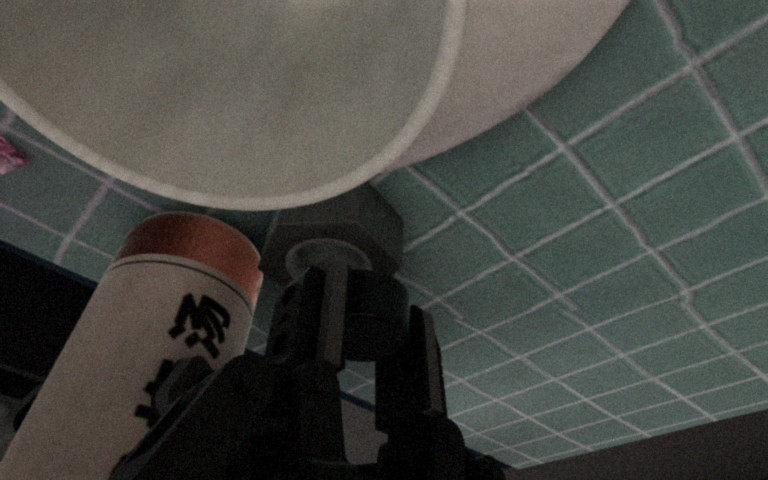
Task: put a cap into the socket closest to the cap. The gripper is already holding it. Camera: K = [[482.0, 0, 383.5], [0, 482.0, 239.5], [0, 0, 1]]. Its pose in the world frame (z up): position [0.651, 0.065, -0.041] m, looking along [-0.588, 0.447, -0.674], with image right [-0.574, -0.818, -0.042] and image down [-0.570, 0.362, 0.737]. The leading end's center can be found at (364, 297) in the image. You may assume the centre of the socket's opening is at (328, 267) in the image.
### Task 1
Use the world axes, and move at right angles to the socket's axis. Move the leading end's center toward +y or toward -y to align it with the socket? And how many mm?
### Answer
24 mm +y
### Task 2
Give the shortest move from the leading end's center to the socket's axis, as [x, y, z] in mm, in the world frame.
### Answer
[-5.6, 24.4, 0.0]
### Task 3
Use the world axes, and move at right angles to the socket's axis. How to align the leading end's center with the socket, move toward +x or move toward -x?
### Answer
-x
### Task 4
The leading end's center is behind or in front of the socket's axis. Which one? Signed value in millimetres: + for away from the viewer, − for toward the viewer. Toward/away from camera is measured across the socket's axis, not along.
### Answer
-21
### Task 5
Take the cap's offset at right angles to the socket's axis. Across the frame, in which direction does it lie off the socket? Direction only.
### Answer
right
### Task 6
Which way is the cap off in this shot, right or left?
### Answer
It's off to the right.
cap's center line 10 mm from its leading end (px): (361, 323)
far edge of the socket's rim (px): (327, 290)
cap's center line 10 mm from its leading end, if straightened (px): (362, 322)
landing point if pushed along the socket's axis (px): (369, 237)
